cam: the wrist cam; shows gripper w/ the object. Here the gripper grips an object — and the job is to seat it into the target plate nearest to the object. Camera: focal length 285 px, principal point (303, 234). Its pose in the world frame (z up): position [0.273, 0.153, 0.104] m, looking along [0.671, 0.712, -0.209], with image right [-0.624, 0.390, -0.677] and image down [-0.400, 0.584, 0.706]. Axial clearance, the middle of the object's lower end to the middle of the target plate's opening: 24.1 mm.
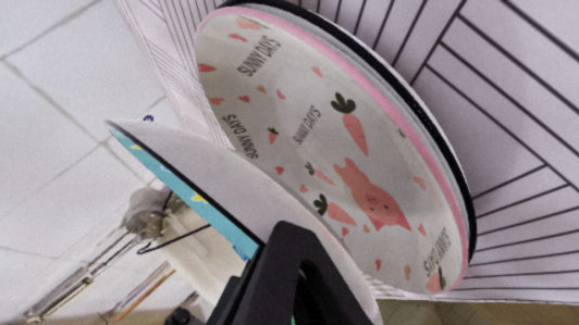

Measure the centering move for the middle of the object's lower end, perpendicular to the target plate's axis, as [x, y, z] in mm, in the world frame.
[-6.0, -6.7, 0.0]
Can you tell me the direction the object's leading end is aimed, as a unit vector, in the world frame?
[0.04, -0.04, -1.00]
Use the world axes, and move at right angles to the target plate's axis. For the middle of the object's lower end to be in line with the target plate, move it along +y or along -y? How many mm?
-y, 6.7 mm
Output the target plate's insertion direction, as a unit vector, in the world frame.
[0.00, 0.00, -1.00]
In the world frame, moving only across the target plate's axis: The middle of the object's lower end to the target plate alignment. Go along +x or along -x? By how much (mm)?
-x, 6.0 mm
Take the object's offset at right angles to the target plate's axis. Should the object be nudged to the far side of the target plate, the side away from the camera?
No
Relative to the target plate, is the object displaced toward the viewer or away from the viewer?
Away from the viewer
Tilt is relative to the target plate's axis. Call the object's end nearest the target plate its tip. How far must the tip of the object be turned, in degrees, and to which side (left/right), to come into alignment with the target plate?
3.3 degrees, right
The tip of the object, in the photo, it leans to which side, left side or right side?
left
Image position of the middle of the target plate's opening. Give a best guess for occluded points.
(310, 186)
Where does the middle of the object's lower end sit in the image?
(283, 216)
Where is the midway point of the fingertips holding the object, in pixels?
(289, 232)
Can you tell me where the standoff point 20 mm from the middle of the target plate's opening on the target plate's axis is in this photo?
(289, 208)
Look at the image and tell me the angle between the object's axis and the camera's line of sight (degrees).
77.9°
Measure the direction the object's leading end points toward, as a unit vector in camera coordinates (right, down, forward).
[0.63, -0.75, 0.21]
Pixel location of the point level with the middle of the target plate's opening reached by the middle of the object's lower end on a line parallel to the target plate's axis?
(308, 191)
